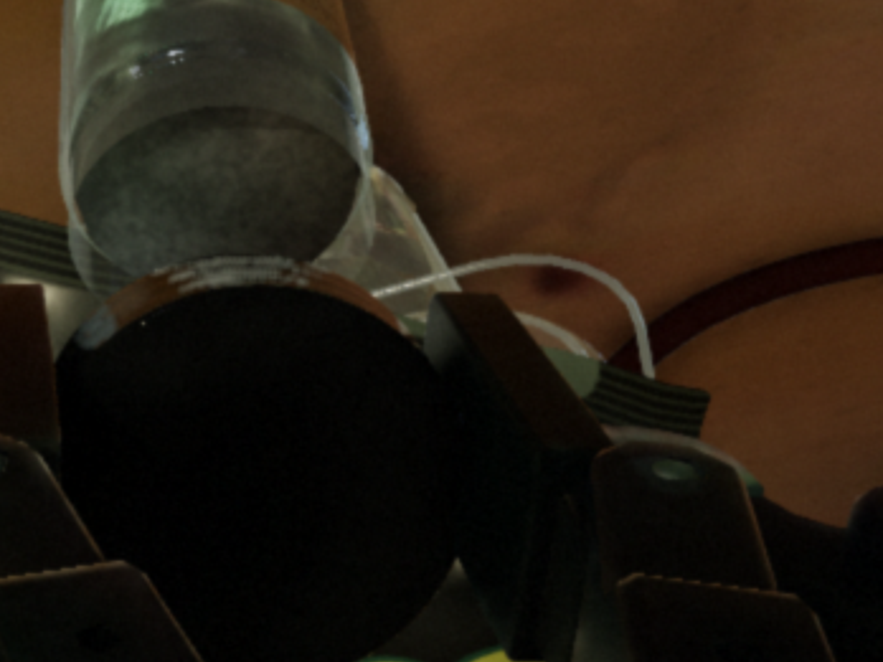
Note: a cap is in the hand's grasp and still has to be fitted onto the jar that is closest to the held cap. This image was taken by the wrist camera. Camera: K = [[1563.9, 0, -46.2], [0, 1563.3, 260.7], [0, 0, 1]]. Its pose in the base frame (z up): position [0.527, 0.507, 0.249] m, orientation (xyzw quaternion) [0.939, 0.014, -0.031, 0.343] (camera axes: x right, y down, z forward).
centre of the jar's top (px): (216, 192)
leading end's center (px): (236, 448)
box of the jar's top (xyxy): [79, 76, 357, 295]
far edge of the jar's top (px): (225, 295)
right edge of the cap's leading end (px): (443, 426)
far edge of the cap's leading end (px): (261, 630)
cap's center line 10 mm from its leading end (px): (248, 485)
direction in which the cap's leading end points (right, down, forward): [0.05, -0.27, 0.96]
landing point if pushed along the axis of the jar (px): (211, 183)
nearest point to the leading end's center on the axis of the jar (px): (241, 457)
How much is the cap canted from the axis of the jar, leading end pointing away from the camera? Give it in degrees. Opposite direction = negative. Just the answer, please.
24
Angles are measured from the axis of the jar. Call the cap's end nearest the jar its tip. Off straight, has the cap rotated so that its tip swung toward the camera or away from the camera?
Away from the camera
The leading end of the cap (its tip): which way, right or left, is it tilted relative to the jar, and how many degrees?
Left, 5°
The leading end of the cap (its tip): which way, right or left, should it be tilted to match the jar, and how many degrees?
Right, 5°
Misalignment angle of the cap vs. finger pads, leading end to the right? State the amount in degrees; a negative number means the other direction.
1
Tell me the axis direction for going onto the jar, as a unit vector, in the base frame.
[0.00, 0.00, -1.00]
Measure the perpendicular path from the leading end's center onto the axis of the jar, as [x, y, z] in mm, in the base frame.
[0.8, -1.4, 0.0]
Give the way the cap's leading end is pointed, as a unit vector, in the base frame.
[-0.01, -0.42, -0.91]
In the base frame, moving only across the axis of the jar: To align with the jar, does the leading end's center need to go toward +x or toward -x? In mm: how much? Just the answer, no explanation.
+x, 0.8 mm
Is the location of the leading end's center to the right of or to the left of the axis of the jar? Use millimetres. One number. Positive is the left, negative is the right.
0.5
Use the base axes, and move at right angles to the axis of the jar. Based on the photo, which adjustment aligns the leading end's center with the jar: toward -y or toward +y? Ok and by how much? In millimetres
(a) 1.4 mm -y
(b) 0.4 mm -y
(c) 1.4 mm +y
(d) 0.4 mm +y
a
